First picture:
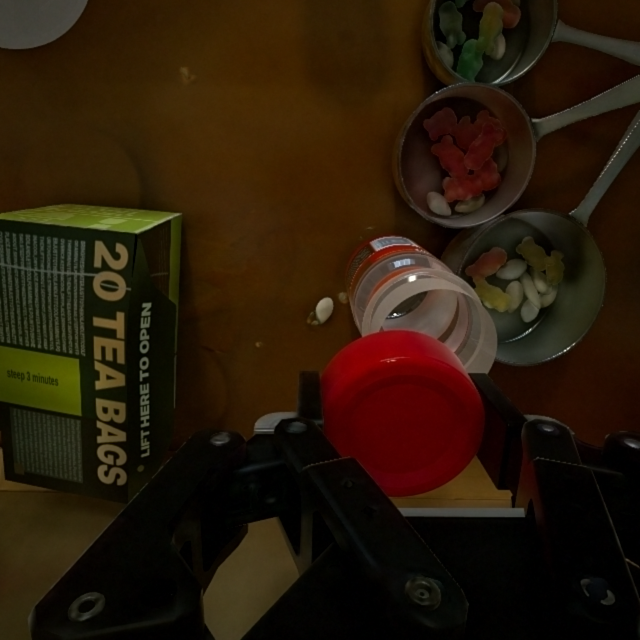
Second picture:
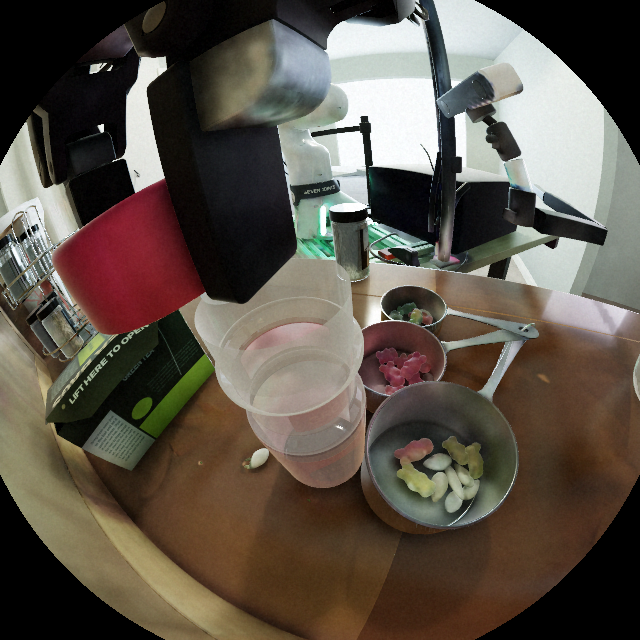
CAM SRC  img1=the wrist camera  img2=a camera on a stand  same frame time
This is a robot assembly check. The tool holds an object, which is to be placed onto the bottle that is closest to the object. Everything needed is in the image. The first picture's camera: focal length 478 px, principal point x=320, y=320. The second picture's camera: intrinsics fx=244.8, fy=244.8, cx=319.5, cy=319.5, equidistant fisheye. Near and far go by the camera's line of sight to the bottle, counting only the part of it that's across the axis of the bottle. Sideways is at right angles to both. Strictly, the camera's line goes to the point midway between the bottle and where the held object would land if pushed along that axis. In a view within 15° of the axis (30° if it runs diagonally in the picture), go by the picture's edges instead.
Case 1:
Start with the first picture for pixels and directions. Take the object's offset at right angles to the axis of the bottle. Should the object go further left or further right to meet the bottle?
right
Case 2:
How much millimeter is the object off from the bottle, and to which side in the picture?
22.0 mm to the left
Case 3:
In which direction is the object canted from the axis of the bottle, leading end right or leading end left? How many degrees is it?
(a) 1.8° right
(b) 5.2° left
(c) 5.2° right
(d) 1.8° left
a
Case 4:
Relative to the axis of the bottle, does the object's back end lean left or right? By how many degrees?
1.8° left
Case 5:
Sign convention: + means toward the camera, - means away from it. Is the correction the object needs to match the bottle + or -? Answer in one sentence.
The correction is +.
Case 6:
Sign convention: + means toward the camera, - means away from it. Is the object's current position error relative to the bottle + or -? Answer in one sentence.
The error is -.
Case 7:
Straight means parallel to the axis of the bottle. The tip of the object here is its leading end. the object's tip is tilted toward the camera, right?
yes
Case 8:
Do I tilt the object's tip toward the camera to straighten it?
No.
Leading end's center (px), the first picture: x=392, y=399
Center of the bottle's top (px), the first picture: x=425, y=332
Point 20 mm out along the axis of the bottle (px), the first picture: x=437, y=349
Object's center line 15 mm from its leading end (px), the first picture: x=399, y=424
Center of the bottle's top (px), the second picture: x=283, y=337
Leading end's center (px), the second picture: x=172, y=259
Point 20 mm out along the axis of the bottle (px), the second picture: x=267, y=285
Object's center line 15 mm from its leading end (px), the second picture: x=148, y=208
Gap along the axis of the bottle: 35.5 mm
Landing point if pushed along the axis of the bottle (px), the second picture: x=220, y=354
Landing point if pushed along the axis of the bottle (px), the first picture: x=379, y=360
